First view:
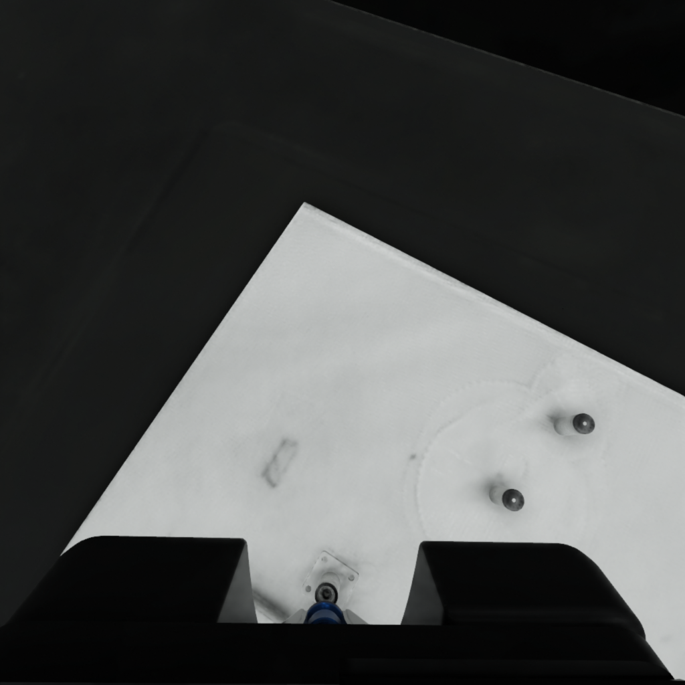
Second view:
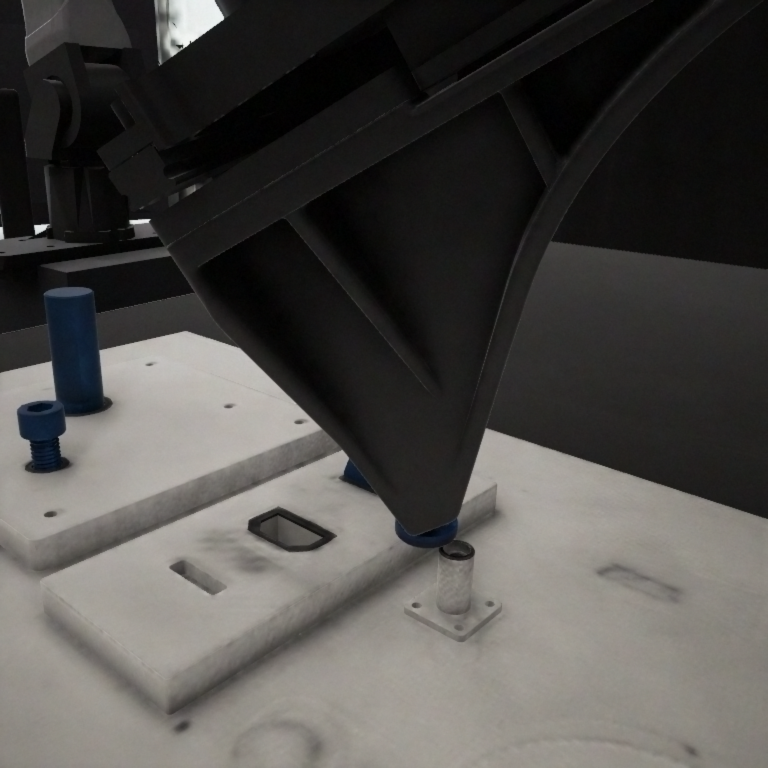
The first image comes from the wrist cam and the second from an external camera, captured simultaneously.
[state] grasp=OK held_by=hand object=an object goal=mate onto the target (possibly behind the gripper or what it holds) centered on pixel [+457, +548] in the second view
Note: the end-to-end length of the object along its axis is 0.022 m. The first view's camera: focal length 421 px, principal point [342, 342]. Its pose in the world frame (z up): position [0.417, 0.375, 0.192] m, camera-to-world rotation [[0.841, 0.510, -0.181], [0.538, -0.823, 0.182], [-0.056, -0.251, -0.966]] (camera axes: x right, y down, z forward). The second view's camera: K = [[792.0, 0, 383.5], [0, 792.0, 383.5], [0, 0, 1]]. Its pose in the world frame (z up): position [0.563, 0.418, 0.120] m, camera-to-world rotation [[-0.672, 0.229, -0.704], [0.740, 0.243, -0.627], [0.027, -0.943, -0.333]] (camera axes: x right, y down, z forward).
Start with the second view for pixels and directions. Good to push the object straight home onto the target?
No. Swing the object's tail end 5 degrees away from the camera, pivoting on its leading end. Shift the object 7 mm right and 1 mm toward the camera. Then slide it straight on.
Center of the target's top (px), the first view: [326, 596]
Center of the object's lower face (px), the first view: [324, 623]
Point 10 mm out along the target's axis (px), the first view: [323, 605]
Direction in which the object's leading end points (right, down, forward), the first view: [-0.04, 0.26, 0.97]
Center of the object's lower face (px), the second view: [426, 531]
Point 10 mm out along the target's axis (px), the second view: [459, 510]
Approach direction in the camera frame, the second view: [-0.03, 0.94, 0.33]
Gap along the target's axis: 4 mm
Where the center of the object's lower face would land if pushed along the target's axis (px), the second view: [425, 544]
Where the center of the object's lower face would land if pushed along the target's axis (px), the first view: [325, 619]
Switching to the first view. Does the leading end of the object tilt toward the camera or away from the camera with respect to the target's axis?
Away
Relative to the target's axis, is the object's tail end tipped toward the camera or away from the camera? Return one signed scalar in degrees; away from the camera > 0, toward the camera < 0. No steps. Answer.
-2
